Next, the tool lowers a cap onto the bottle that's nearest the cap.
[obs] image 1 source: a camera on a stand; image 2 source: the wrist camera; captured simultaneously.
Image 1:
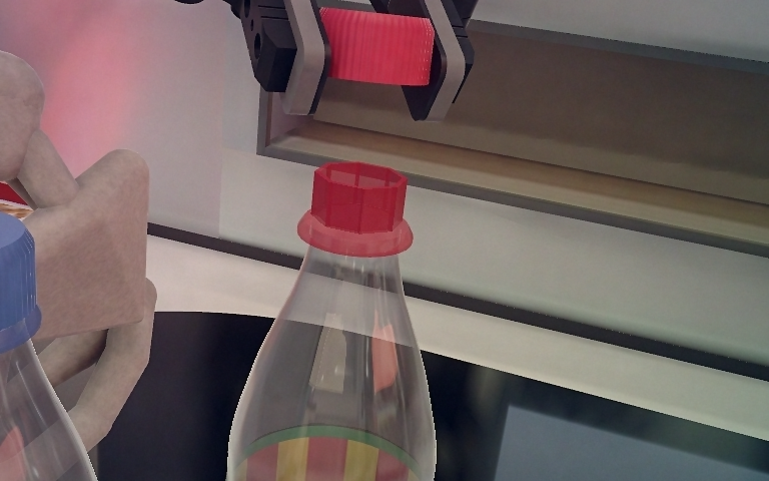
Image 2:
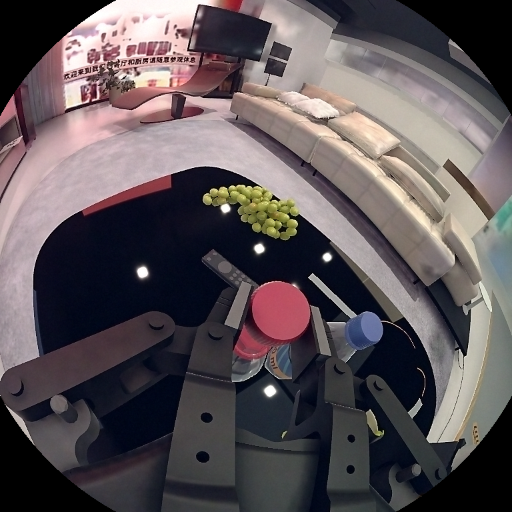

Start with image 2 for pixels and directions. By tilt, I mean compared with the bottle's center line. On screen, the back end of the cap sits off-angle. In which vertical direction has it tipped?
Down

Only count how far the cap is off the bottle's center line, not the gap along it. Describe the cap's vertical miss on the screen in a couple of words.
Too far up

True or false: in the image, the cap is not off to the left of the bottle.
True

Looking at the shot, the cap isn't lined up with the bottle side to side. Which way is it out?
Right

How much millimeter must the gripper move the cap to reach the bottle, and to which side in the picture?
1.4 mm to the left

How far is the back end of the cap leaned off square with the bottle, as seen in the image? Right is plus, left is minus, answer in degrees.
-3°

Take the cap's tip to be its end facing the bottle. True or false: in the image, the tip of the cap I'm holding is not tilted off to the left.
True

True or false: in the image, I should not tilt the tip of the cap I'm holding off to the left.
False
